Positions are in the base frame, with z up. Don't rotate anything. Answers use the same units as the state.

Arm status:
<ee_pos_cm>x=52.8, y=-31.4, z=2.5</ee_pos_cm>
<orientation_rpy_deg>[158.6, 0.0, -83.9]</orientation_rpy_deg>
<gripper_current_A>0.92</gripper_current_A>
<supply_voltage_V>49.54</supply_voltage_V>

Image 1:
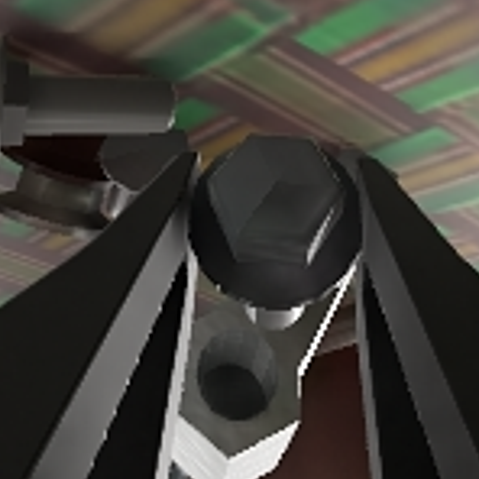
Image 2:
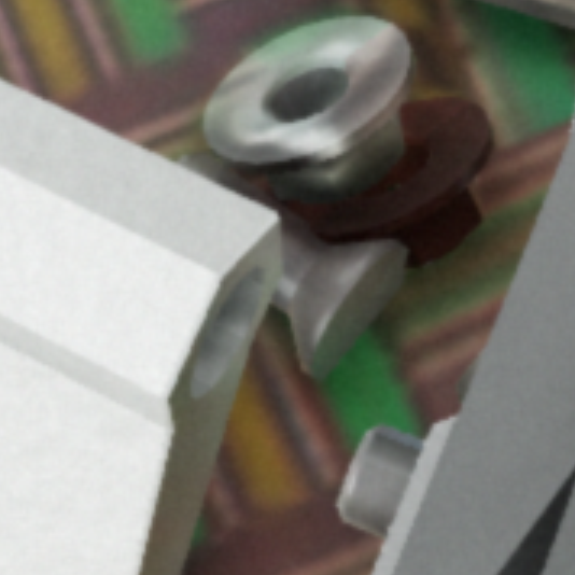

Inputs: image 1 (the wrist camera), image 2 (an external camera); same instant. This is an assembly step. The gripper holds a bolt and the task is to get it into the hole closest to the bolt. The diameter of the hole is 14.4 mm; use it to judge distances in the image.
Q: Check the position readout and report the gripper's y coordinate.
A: -31.4 cm
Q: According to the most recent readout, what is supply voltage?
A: 49.54 V
